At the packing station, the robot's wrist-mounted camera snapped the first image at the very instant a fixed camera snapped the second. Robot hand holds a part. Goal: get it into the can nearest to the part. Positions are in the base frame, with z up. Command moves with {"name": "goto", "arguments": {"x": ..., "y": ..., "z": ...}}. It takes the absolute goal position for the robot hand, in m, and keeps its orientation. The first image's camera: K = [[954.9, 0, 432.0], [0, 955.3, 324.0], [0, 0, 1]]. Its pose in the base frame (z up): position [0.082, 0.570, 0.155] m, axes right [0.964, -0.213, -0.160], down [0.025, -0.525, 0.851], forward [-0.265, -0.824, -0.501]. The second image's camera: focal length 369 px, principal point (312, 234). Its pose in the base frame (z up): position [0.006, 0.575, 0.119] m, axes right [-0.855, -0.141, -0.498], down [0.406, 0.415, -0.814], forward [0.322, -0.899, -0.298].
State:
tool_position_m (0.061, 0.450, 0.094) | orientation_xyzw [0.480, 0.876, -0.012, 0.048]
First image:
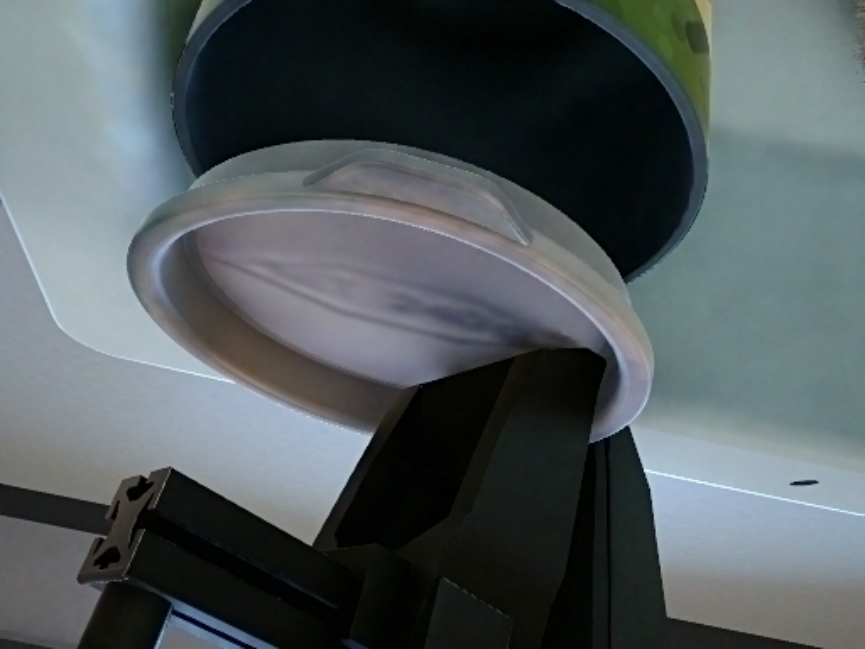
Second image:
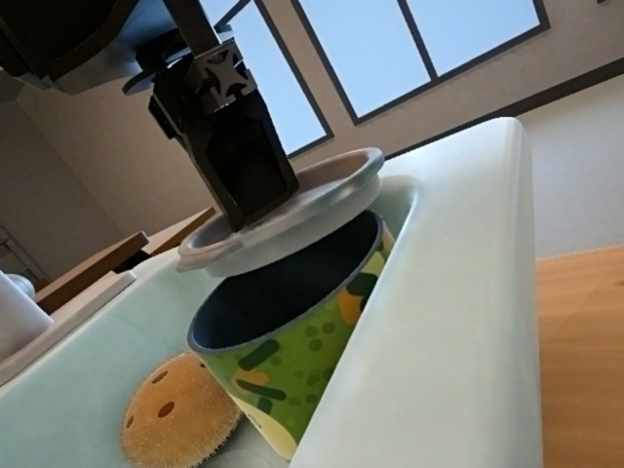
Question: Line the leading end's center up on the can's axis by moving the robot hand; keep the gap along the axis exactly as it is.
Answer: {"name": "goto", "arguments": {"x": 0.066, "y": 0.462, "z": 0.094}}
